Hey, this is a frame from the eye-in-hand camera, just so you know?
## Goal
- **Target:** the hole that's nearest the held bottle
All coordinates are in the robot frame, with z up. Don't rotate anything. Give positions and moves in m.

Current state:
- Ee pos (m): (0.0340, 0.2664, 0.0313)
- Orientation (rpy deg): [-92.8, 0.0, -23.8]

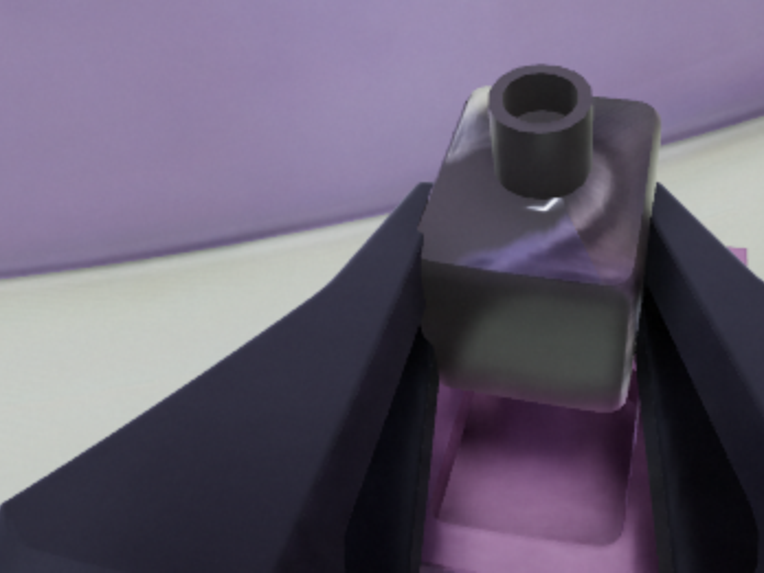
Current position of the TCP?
(0.0340, 0.2664, 0.0313)

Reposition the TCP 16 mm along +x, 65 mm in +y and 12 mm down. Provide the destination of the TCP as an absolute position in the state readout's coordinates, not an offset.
(0.0500, 0.3314, 0.0193)

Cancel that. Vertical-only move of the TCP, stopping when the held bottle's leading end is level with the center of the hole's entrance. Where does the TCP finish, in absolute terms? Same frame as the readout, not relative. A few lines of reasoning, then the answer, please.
Now at (0.0340, 0.2664, 0.0313)
Move by (0.0000, 0.0000, -0.0319)
x: 0.0340 + 0.0000 = 0.0340
y: 0.2664 + 0.0000 = 0.2664
z: 0.0313 - 0.0319 = -0.0006
So: (0.0340, 0.2664, -0.0006)
